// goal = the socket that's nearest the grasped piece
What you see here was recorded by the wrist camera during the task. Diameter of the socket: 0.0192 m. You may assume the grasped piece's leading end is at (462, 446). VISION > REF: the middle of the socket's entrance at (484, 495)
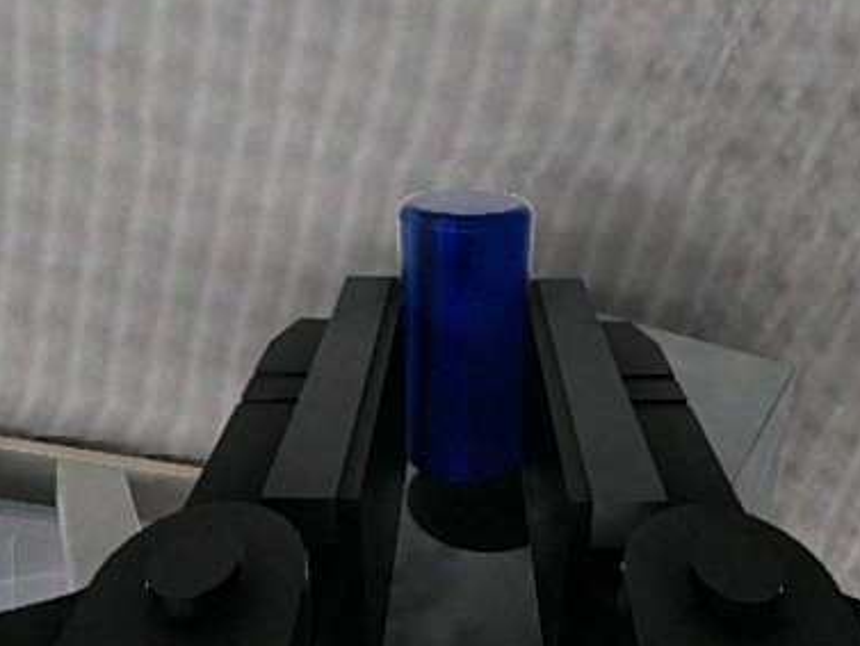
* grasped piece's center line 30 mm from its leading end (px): (465, 202)
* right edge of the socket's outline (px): (563, 499)
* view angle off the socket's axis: 53 deg
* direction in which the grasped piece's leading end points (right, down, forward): [-0.01, 0.96, 0.27]
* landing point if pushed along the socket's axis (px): (461, 496)
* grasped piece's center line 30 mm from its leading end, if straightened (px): (469, 203)

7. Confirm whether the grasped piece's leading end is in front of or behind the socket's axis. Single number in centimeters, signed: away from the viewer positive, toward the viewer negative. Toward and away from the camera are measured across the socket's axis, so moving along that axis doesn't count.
0.0

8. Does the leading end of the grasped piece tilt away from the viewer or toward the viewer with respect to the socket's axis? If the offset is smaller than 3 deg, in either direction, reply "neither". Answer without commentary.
neither

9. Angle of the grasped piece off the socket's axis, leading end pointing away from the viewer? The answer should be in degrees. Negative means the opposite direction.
-1
